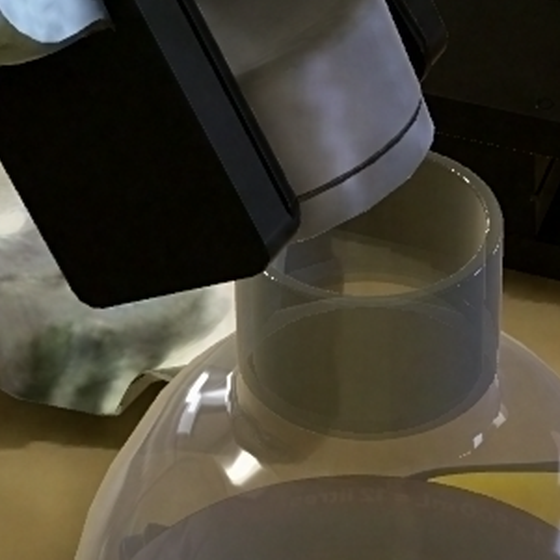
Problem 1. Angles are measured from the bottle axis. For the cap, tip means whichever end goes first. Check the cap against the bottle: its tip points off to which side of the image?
Right
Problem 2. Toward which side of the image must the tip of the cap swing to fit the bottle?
Left
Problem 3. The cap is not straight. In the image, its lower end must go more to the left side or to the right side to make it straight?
left
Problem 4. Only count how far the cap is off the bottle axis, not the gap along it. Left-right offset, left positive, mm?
6.8 mm
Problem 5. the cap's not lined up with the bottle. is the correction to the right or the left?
to the right
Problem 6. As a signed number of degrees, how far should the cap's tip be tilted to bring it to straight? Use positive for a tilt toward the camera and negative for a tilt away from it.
-11°
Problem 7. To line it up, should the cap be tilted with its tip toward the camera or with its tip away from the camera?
Tilt it 11° with its tip away from the camera.
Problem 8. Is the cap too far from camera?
No
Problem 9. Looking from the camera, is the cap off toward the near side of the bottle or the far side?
Near side
